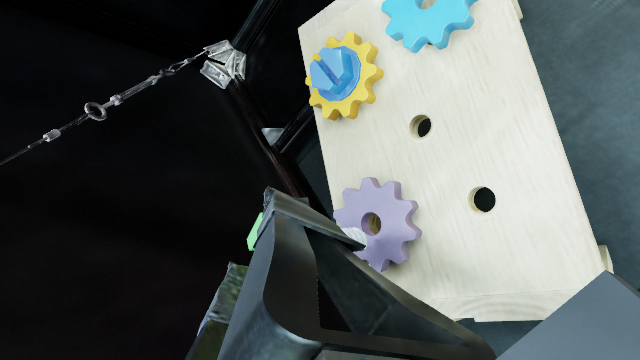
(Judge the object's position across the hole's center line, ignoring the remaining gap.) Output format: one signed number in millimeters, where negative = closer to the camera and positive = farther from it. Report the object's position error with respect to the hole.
-4.6
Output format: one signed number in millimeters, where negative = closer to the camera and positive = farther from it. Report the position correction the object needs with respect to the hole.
4.6
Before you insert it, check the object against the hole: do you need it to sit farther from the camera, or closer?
Farther
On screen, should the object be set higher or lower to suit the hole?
higher
